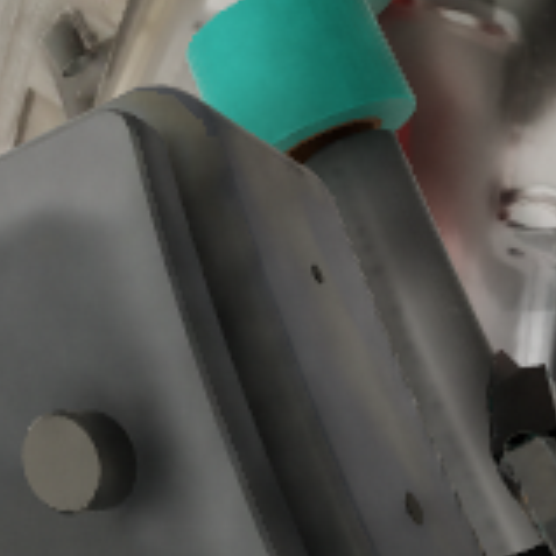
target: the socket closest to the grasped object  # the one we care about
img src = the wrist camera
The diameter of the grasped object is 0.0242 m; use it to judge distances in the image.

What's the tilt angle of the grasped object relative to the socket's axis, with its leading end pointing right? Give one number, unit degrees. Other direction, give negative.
3

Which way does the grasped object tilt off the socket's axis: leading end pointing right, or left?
Right

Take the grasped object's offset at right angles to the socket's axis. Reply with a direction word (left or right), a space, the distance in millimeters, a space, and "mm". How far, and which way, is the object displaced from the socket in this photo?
right 4.3 mm

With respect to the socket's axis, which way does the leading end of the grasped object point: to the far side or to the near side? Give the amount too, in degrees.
6° to the far side

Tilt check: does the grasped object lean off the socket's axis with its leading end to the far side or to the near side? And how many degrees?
6° to the far side

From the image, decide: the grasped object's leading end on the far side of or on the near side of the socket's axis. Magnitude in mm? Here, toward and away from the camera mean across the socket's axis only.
Unclear from this view: probably between 4.0 mm to the near side and 12.0 mm to the far side. A closer look or another angle would help.
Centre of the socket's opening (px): x=327, y=146
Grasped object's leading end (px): x=350, y=153
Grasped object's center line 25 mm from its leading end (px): x=388, y=246
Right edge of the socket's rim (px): x=374, y=124
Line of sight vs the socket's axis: 76°
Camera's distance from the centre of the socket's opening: 20.1 cm
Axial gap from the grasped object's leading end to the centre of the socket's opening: 4.1 mm
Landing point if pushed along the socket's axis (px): x=343, y=138
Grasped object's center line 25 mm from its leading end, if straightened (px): x=394, y=245
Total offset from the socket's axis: 4.3 mm
